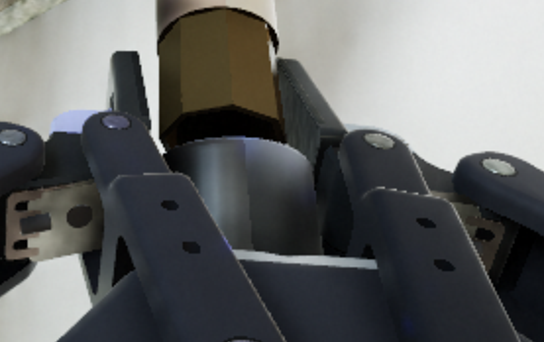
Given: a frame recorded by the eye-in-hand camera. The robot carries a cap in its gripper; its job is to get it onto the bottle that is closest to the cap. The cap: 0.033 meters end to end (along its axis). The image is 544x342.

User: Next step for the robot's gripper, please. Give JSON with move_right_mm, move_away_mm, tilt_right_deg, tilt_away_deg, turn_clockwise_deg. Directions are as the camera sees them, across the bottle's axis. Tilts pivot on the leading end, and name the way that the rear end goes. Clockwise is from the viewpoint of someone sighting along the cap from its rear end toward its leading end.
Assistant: {"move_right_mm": -0.9, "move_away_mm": -0.4, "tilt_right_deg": 0, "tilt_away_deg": -9, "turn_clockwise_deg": 0}
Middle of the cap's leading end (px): [228, 167]
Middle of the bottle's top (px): [222, 143]
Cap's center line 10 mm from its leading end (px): [232, 216]
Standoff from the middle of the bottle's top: 5.5 mm
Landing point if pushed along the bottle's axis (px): [227, 144]
